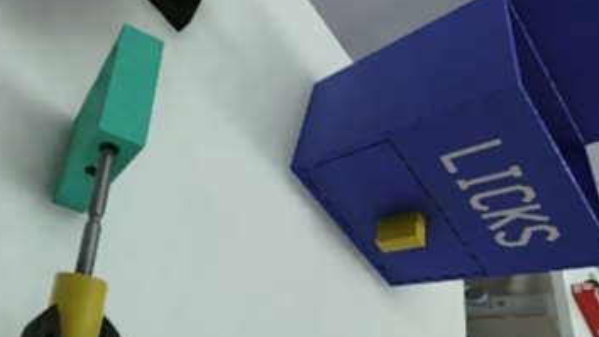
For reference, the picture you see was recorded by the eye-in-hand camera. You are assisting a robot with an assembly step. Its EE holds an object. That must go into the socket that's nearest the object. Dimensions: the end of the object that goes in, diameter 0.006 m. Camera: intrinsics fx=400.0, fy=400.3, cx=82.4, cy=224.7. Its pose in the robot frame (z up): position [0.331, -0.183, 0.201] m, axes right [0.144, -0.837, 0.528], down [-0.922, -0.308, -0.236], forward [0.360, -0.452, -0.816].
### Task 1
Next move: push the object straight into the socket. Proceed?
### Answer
No. Tilt the object's tail end 7° to the near side, pivoting on its leading end. Then slide it straight in.
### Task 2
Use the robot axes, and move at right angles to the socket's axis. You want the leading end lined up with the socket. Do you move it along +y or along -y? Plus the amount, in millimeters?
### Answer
-y, 0.3 mm
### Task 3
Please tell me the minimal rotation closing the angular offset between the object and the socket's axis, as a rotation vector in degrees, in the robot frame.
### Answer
[0, 6, -4]
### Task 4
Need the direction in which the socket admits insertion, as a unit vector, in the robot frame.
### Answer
[1.00, -0.08, 0.00]
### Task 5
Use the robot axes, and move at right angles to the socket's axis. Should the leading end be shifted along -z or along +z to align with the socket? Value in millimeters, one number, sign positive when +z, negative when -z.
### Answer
-0.7
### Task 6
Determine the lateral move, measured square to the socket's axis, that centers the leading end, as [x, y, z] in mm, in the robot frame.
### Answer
[0.0, -0.3, -0.7]
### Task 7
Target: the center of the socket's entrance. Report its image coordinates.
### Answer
(108,149)
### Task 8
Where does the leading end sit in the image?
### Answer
(108,150)
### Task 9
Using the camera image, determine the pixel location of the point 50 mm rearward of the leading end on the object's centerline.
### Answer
(80,285)
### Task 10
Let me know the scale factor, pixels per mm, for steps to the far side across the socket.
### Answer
1.6
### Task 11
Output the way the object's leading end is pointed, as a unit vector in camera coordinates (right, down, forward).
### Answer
[0.20, -0.94, 0.28]
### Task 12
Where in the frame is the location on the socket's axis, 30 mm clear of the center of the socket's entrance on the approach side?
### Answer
(92,222)
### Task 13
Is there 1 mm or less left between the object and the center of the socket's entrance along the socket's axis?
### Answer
Yes
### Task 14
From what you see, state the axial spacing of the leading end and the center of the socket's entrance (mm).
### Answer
1.0 mm
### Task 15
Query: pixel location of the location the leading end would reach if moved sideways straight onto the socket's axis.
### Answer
(108,151)
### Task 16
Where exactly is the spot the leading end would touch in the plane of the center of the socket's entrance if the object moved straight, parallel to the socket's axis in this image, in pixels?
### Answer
(109,148)
